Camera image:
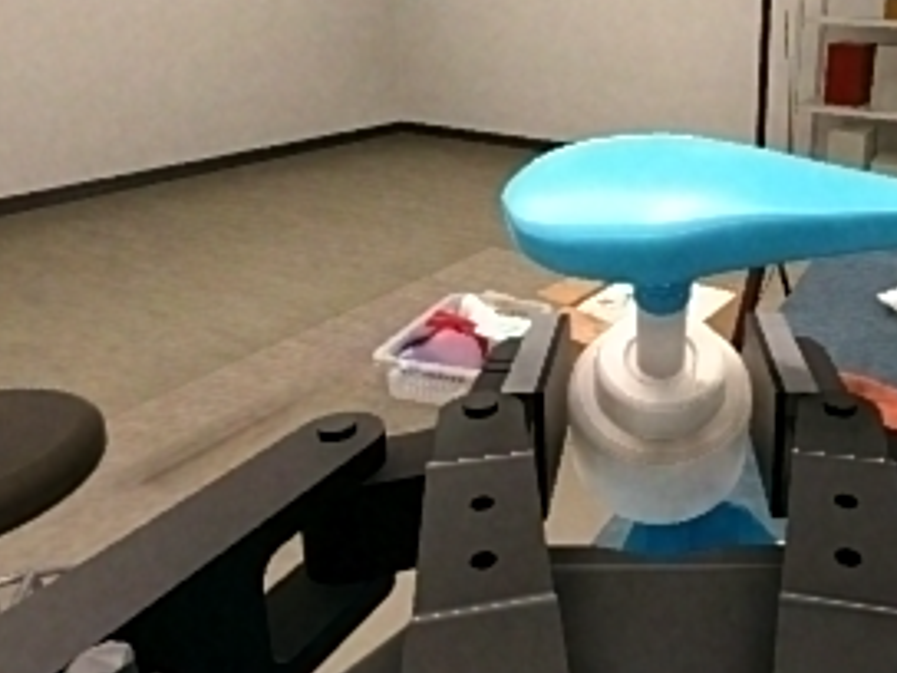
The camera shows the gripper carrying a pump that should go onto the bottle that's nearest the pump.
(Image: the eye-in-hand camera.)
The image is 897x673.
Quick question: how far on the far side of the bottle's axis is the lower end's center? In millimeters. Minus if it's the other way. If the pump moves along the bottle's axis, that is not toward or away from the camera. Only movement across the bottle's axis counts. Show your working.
Lower end at x=659, y=440, bottle at x=700, y=543
Gap along the axis ≈ 13.4 mm
Pushed straight on, it lands at x=657, y=497
Its miss has a component of 44.2 px farther from the camera
Scale that way ≈ 3.33 px/mm
Offset = 44.2 / 3.33 = 13.3 mm
Answer: 13.3
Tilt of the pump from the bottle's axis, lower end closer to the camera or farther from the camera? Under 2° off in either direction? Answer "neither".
farther
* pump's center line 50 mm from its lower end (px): x=662, y=264
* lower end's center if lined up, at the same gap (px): x=703, y=483
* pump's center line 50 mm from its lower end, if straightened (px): x=666, y=205
